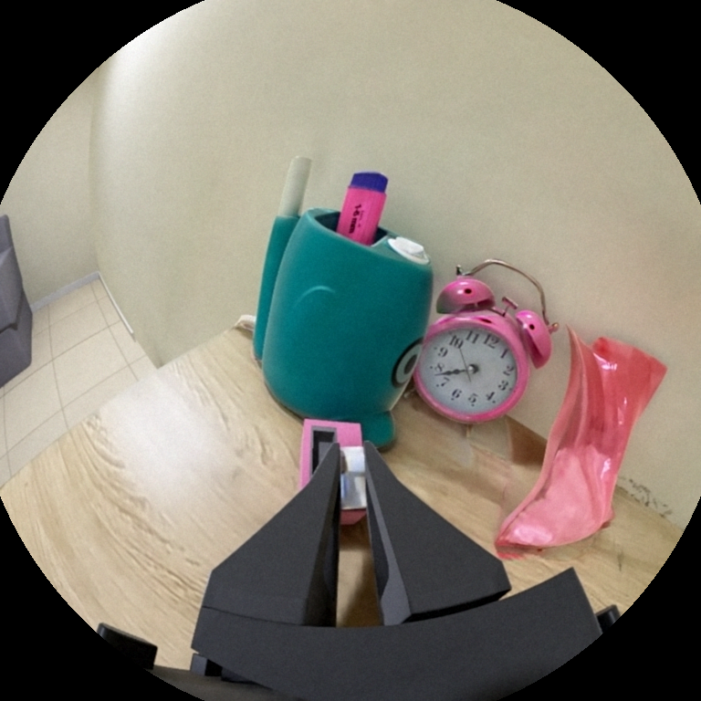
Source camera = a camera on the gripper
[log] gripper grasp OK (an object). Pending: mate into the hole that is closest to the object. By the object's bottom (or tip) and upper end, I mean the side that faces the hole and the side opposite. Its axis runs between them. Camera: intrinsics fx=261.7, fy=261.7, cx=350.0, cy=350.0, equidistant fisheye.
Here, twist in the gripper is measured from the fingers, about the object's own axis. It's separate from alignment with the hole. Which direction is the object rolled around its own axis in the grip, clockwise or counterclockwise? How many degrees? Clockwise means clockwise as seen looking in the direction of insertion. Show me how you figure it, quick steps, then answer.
Across its bottom, its midline runs from (339,480) to (362,479)
Square in the fingers, that would run from (339,479) to (362,479)
So it's rolled about 2° counterclockwise
Answer: 2° counterclockwise
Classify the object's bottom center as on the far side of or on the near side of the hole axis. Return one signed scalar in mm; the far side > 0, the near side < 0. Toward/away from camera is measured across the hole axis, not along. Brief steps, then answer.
Bottom at (351,479), hole at (323,454)
Gap along the axis ≈ 8.9 mm
Pushed straight in, it lands at (346,486)
Its miss has a component of 20.8 px to the near side
Scale that way ≈ 1.86 px/mm
Offset = 20.8 / 1.86 = 11.2 mm
Answer: -11.2
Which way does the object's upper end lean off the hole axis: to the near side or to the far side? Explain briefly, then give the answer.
Bottom at (351,479)
10 mm back along its center line: (354,475)
If it were straight, that would be at (356,470)
The difference has a component of 4.4 px to the near side
At about 2.18 px/mm, that's 4.4 / 2.18 = 2.0 mm
Its upper end leans asin(2.0 / 10) = 12° that way, so its bottom points to the far side
Answer: near side
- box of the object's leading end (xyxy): [338, 451, 364, 509]
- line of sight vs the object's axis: 14°
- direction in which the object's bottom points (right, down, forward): [-0.14, 0.63, 0.76]
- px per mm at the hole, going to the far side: 1.8
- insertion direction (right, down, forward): [-0.22, 0.75, 0.62]
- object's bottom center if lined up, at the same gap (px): (326,445)
